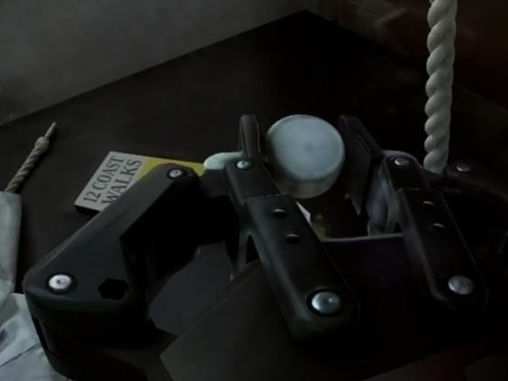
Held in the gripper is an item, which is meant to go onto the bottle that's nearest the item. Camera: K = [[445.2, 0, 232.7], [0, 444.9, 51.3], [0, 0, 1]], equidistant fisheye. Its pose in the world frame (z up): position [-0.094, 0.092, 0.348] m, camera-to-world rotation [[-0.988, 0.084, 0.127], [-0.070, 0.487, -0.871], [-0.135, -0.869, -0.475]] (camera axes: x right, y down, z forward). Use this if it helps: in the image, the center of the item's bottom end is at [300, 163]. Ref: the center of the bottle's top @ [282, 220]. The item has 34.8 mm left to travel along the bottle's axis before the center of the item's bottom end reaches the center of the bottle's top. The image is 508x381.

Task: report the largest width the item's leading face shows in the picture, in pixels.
79 px

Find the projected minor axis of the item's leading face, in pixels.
67 px

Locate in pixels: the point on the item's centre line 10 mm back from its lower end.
[304, 148]

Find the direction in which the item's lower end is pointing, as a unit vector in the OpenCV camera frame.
[-0.03, 0.71, 0.70]

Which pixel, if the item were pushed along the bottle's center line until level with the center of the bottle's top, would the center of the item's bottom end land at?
[303, 221]

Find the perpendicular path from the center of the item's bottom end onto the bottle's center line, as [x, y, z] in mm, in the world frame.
[8.7, -1.4, 0.0]

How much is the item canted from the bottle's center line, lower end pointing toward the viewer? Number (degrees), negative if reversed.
-16

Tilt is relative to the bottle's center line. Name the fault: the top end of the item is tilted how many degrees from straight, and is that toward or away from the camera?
16 degrees toward the camera

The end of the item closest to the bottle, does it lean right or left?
It leans left.

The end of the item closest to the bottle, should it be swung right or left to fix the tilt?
It should be swung right.

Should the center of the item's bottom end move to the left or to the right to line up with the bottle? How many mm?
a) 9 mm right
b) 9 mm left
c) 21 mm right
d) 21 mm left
b

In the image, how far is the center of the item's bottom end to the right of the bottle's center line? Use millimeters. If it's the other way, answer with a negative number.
9

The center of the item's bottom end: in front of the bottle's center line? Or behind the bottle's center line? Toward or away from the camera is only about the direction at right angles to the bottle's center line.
in front

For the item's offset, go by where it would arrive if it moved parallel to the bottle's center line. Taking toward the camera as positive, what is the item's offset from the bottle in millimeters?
2 mm

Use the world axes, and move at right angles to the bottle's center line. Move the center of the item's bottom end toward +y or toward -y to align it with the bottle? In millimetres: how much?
-y, 1 mm
